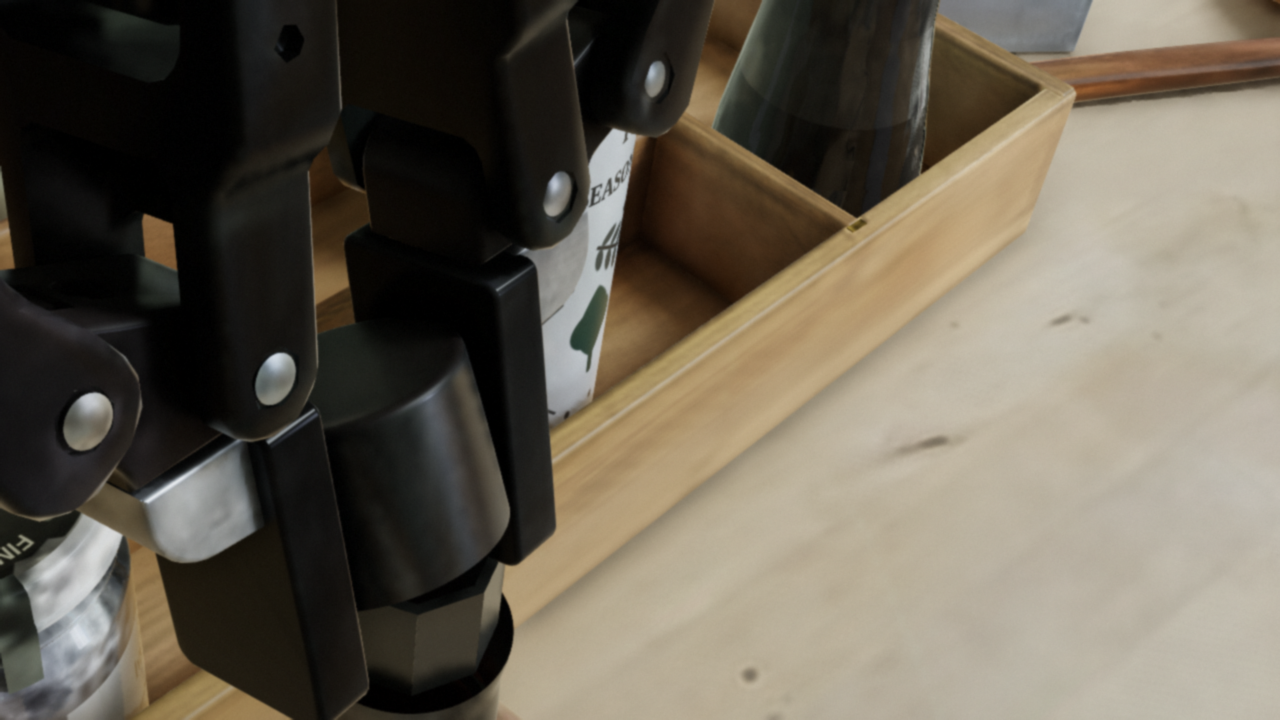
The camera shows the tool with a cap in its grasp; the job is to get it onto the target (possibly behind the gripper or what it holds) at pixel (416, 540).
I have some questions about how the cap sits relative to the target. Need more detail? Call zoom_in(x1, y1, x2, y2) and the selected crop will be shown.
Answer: zoom_in(140, 140, 720, 720)
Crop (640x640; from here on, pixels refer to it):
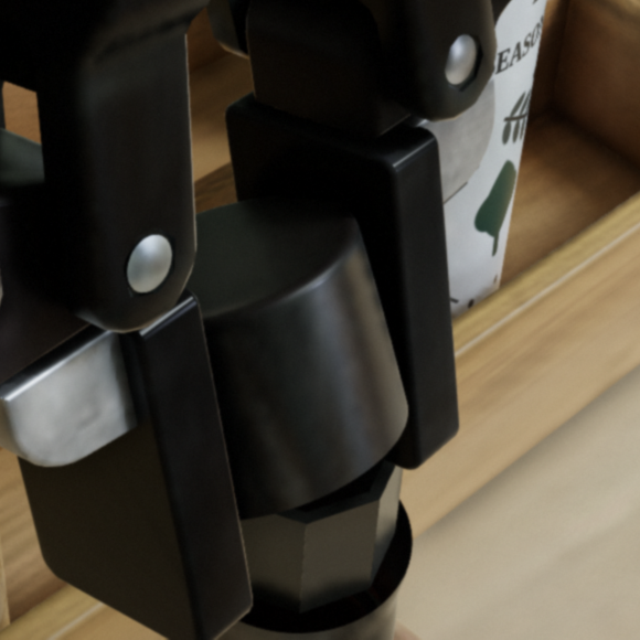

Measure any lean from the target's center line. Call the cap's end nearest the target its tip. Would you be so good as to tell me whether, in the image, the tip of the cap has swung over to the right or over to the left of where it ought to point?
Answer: It has swung 19.8° over to the right.

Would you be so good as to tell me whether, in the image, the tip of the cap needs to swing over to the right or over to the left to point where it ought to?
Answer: It needs to swing 19.8° over to the left.

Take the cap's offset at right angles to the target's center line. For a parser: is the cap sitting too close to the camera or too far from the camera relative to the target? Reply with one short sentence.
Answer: It is too close to the camera.

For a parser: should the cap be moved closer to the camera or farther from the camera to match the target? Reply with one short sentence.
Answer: It should be moved farther from the camera.

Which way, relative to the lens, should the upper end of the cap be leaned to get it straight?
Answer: Toward the lens
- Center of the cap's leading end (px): (278, 442)
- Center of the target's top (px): (305, 442)
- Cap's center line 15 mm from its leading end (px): (231, 307)
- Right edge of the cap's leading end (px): (409, 408)
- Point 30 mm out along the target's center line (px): (319, 240)
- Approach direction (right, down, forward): [-0.14, 0.72, 0.68]
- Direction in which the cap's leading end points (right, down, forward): [0.23, 0.88, 0.42]
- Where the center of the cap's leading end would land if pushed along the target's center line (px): (273, 535)
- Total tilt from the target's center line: 27.9°
